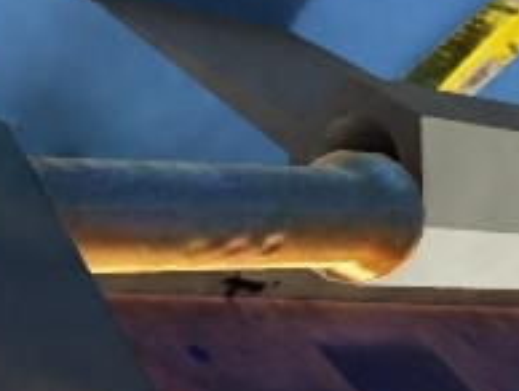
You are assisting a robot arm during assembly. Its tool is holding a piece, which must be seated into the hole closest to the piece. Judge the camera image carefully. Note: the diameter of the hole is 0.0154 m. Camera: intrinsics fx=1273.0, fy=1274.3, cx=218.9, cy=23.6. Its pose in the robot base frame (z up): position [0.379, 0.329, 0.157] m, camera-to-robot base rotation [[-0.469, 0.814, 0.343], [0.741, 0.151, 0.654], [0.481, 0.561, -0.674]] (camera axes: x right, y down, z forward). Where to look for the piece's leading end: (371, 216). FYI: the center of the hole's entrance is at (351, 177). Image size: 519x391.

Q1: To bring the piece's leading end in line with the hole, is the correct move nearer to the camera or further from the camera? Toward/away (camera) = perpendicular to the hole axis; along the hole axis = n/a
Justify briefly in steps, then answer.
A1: Leading end at (371, 216), hole at (351, 177)
Gap along the axis ≈ 2.3 mm
Pushed straight in, it lands at (384, 217)
Its miss has a component of 35.5 px nearer to the camera
Scale that way ≈ 6.25 px/mm
Offset = 35.5 / 6.25 = 5.7 mm
Answer: further
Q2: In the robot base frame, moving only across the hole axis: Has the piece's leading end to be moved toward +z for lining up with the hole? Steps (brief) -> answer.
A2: Move toward the bottom of the picture ≈ -4.5 mm, along [0.81, 0.00, 0.59]
Move further from the camera ≈ 5.7 mm, along [0.59, 0.00, -0.81]
z: -4.5 × 0.59 + 5.7 × -0.81 = -7.3 mm
Answer: no
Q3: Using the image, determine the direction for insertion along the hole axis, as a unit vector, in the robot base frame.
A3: [0.00, 1.00, 0.00]
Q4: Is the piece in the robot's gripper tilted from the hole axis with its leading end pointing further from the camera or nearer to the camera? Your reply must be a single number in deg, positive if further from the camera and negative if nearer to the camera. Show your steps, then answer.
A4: Leading end at (371, 216)
50 mm back along its center line: (98, 215)
If it were straight, that would be at (11, 188)
The difference has a component of 75.4 px nearer to the camera
At about 6.43 px/mm, that's 75.4 / 6.43 = 11.7 mm
Its back end leans asin(11.7 / 50) = 14° that way, so its leading end points further from the camera
Answer: 14
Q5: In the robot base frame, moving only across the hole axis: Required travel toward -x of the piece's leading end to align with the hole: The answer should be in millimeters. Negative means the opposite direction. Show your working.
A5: Move toward the bottom of the picture ≈ -4.5 mm, along [0.81, 0.00, 0.59]
Move further from the camera ≈ 5.7 mm, along [0.59, 0.00, -0.81]
x: -4.5 × 0.81 + 5.7 × 0.59 = -0.3 mm
Answer: 0.3
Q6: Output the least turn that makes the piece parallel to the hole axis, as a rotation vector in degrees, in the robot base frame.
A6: [12, 0, 7]
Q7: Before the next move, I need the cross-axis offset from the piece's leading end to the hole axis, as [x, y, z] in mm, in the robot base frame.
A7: [-0.2, 0.0, -7.2]
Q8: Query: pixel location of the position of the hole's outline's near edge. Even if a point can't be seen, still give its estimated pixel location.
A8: (401, 181)
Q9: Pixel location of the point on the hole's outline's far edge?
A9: (306, 173)
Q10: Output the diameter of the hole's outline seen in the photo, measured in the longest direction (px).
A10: 128
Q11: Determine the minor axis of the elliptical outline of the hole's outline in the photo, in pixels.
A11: 94
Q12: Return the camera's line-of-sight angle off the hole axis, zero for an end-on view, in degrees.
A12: 42
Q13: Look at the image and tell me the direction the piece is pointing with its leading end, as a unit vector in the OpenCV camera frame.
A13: [0.57, 0.13, 0.81]
